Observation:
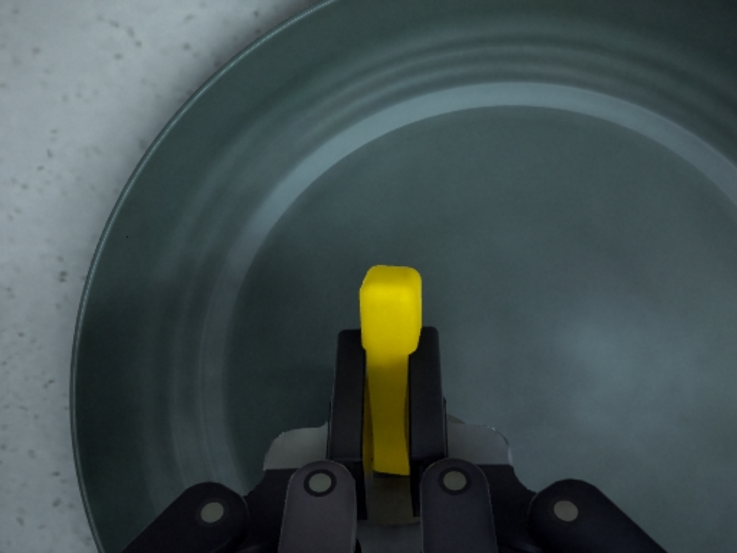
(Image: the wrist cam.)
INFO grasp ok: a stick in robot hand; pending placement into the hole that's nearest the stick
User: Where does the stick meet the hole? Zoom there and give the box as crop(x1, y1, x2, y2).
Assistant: crop(290, 310, 520, 540)
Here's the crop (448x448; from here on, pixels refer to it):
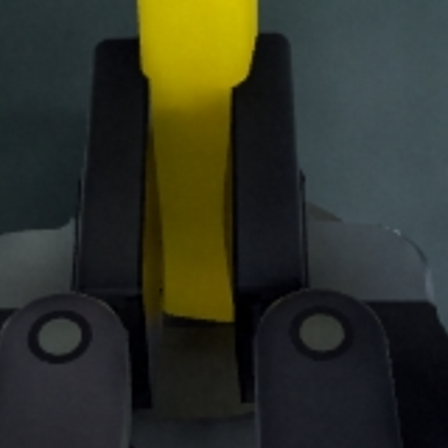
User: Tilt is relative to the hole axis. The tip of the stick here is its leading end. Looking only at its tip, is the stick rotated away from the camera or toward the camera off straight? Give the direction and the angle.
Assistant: Away from the camera, 5.3°
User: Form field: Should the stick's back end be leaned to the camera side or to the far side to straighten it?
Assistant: The back end should be leaned 5.3° to the far side.
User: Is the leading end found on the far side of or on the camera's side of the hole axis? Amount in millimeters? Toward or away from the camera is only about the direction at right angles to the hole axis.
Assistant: Camera's side, 3.7 mm
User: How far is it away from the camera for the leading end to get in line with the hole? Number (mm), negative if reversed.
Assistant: 3.7
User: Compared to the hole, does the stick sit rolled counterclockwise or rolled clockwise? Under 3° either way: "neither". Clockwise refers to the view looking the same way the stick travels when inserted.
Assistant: Clockwise
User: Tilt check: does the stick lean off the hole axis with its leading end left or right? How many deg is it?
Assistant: Left, 3.2°
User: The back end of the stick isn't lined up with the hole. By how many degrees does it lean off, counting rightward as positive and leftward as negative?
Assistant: +3.2°
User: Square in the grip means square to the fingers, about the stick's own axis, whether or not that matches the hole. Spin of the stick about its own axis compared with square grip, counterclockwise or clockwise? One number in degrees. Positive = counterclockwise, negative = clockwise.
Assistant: -10.0
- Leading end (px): (207, 293)
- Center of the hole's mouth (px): (206, 289)
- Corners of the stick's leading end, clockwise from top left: (172, 257), (257, 267), (244, 332), (154, 320)
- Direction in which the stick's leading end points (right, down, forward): [0.04, 0.86, 0.50]
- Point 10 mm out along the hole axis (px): (199, 226)
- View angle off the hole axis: 50.8°
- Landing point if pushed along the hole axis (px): (208, 308)
